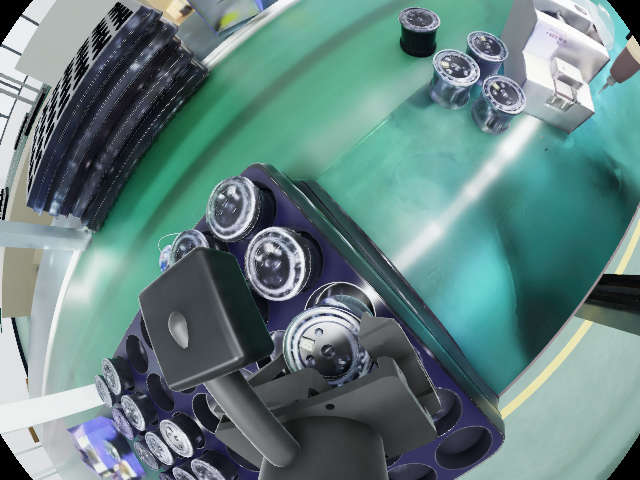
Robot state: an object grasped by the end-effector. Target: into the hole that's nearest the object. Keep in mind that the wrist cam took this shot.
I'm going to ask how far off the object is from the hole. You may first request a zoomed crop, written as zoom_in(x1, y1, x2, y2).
zoom_in(240, 240, 390, 390)
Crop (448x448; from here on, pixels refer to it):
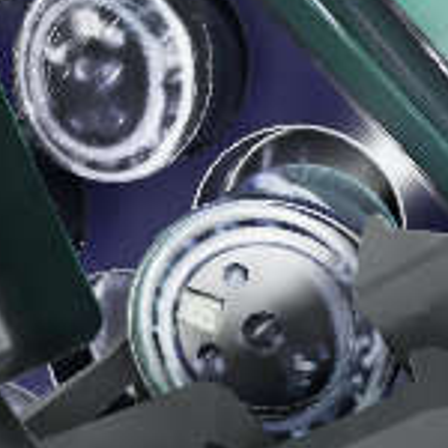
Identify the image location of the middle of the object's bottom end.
(301, 264)
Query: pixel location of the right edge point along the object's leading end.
(405, 267)
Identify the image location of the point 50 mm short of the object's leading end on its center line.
(275, 308)
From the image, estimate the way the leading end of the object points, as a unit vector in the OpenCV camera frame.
[0.22, 0.09, 0.97]
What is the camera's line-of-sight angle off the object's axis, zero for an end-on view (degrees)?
17 degrees
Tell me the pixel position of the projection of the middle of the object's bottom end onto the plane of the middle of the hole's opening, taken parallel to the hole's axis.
(304, 259)
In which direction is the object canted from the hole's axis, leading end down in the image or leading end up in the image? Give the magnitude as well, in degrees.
down, 1 degree
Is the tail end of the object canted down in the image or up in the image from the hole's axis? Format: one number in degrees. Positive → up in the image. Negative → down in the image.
+1
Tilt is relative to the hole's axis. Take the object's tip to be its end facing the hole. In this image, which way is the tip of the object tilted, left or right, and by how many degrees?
Left, 2 degrees
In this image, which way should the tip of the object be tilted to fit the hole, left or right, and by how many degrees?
Right, 2 degrees
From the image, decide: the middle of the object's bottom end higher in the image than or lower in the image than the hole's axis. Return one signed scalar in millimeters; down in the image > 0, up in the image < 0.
+10.0
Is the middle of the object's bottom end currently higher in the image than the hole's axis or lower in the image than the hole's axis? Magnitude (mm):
lower, 10.0 mm
